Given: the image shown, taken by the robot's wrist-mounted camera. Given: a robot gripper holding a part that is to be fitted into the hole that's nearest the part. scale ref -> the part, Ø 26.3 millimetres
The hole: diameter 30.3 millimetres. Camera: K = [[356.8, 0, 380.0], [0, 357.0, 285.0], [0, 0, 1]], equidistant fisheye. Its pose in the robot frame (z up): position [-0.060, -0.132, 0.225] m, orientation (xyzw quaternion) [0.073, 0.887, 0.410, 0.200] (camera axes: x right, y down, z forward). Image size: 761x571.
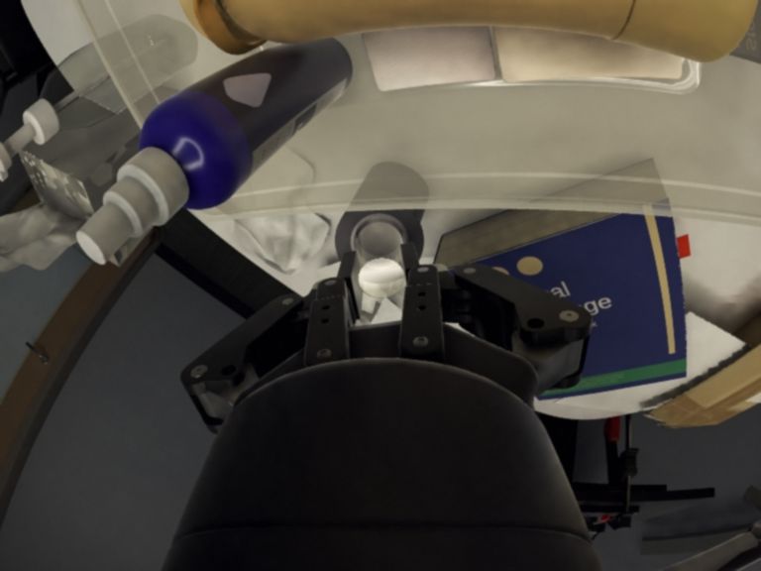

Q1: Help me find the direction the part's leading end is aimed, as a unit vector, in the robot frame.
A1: [0.40, 0.24, -0.89]
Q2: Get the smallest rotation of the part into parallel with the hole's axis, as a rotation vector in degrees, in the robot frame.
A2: [10, -2, 4]
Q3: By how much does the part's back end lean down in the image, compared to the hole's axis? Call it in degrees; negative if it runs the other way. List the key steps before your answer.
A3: Leading end at (379,243)
30 mm back along its center line: (381,269)
If it were straight, that would be at (379,258)
The difference has a component of 11.3 px down in the image
At about 1.93 px/mm, that's 11.3 / 1.93 = 5.9 mm
Its back end leans asin(5.9 / 30) = 11° that way, so its leading end points up in the image
=> +11
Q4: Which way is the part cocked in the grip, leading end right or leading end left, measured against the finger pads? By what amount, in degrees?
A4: left, 1°
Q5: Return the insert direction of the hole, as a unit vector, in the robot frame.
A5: [0.40, 0.42, -0.81]
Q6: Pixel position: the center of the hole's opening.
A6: (379,242)
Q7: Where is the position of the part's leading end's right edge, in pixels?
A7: (402,243)
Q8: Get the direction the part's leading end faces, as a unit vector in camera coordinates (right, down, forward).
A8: [-0.03, -0.53, 0.85]
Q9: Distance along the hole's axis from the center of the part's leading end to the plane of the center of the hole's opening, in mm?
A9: Unclear from nearly end-on: probably 0 to 13 mm. A look from the side would help.
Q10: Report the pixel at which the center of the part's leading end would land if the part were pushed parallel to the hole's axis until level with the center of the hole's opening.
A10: (379,241)
